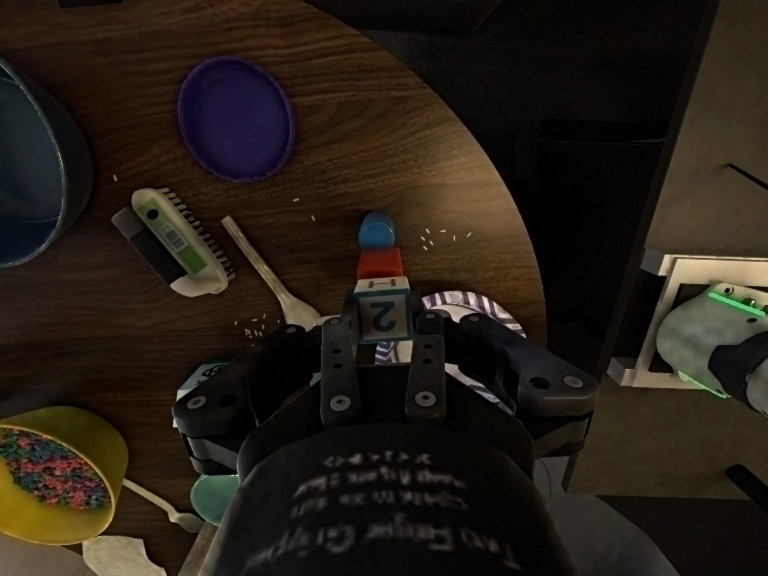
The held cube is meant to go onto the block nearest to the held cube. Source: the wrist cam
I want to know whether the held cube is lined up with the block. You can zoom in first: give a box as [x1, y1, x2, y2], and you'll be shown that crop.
[320, 240, 430, 350]
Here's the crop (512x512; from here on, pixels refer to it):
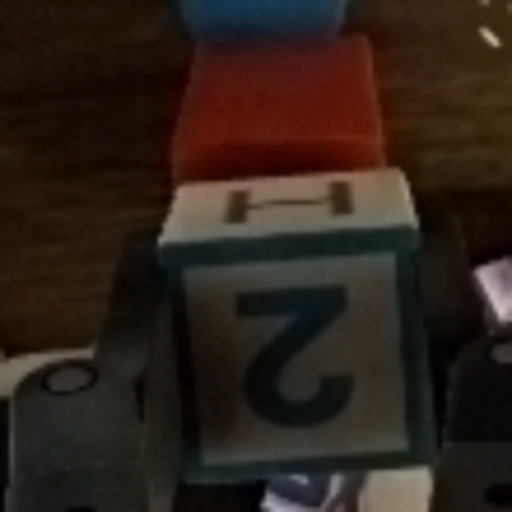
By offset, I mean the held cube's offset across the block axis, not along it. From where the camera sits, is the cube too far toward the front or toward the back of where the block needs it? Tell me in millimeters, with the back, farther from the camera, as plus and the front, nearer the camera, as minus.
+3 mm
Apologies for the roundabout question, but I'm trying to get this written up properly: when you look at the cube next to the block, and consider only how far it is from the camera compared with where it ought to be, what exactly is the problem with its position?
It's too far from the camera
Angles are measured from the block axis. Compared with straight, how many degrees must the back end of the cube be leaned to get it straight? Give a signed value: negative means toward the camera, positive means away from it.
+6°
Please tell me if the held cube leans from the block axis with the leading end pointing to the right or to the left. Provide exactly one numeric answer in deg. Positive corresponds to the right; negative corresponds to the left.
0
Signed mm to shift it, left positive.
2 mm
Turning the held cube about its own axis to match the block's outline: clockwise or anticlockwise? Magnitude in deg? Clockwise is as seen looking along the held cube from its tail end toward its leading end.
Clockwise, 2 degrees
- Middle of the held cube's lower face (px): (298, 283)
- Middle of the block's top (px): (282, 240)
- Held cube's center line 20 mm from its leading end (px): (298, 330)
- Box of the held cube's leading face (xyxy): [175, 165, 417, 396]
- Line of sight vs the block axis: 21 degrees
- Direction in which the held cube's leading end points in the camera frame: [0.00, -0.26, 0.97]
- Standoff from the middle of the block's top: 9 mm
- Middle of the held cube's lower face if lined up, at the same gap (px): (281, 264)
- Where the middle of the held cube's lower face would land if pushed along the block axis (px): (299, 258)
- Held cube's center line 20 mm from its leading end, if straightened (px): (298, 345)
